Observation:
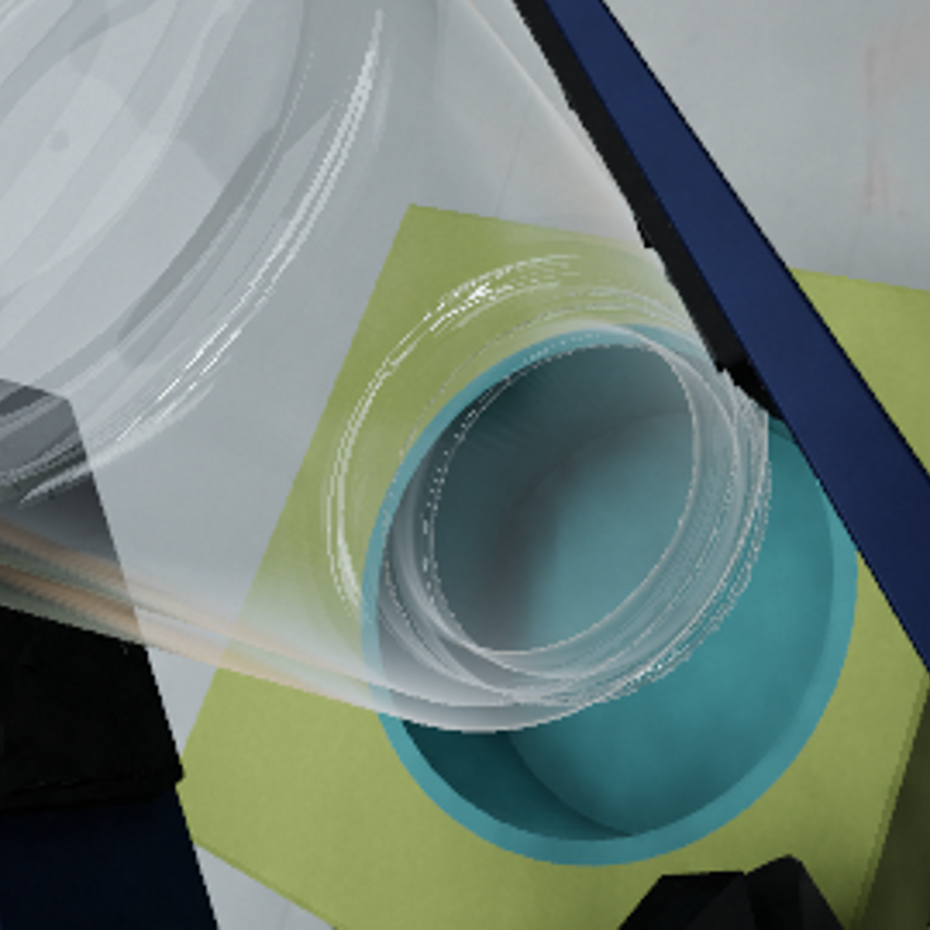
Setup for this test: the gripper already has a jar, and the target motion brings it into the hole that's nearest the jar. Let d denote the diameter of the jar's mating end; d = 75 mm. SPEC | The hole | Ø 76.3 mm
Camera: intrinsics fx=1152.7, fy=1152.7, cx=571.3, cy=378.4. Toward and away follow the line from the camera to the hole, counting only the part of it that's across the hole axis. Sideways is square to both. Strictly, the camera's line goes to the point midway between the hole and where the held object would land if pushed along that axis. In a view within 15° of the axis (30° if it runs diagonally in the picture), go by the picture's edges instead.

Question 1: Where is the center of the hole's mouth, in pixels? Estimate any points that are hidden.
(585, 574)
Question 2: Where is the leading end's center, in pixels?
(583, 506)
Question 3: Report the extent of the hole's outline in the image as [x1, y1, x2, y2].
[377, 343, 833, 839]
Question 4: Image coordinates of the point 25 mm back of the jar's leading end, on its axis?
(503, 449)
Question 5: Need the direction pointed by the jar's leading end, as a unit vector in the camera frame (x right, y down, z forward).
[0.45, 0.40, 0.80]
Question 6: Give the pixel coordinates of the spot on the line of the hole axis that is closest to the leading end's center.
(578, 570)
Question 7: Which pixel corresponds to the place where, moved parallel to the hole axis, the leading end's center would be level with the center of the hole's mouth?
(590, 510)
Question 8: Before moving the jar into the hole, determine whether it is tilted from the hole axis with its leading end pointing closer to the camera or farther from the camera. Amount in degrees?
4° closer
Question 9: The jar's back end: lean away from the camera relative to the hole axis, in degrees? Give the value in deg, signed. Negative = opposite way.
+4
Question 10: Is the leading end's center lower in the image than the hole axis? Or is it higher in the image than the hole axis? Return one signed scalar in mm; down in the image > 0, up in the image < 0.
-9.0
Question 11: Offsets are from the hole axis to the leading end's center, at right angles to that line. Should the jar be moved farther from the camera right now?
No
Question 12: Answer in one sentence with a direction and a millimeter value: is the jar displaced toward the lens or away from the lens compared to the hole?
It is displaced 4.4 mm away from the lens.
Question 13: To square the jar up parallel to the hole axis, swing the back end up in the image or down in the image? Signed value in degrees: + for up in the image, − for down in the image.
-3
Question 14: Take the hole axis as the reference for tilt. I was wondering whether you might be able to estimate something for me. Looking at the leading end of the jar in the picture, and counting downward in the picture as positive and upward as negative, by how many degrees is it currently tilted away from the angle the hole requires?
+3°
